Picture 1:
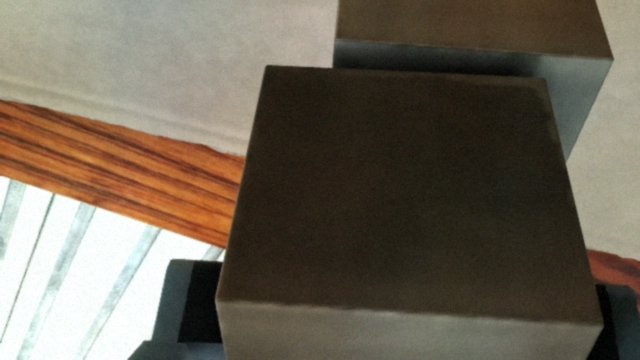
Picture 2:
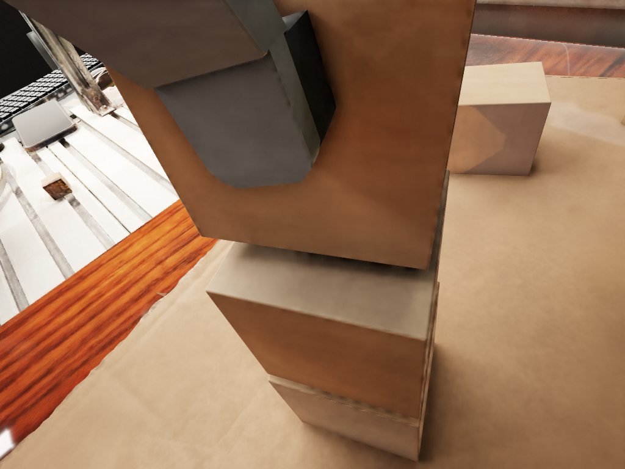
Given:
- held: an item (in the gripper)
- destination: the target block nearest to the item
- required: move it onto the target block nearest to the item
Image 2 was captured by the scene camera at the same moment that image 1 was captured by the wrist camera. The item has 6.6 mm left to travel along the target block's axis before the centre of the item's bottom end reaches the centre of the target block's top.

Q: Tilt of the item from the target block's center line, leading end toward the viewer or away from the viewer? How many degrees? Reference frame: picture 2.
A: 1° away

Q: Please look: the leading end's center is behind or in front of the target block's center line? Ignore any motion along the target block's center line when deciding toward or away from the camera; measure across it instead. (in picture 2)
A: behind

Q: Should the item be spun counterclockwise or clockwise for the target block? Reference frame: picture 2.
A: Clockwise

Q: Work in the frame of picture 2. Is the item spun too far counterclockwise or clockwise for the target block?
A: Counterclockwise

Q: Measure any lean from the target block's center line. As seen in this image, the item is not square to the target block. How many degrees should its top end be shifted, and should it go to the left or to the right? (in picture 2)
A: 3 degrees, to the left
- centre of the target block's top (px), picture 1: (448, 146)
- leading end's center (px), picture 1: (393, 174)
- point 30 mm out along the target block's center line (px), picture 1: (455, 250)
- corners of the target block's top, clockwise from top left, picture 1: (331, 37), (616, 58), (538, 230), (320, 213)
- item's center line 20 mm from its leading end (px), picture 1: (392, 239)
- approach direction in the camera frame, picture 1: [0.07, -0.76, 0.65]
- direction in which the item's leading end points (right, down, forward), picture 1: [0.08, -0.71, 0.70]
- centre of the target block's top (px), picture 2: (334, 225)
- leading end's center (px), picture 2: (331, 179)
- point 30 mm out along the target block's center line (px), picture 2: (315, 137)
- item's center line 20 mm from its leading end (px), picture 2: (324, 120)
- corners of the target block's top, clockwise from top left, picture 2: (281, 160), (451, 167), (428, 341), (201, 292)
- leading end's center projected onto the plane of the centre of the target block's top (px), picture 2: (334, 195)
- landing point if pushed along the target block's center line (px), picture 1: (393, 153)

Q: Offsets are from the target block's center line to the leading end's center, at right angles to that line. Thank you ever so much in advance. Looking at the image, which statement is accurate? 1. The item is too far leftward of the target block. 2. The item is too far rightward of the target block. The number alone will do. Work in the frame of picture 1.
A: 1

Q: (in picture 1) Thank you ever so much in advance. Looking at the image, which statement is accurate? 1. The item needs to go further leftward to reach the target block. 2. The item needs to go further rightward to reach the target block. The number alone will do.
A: 2
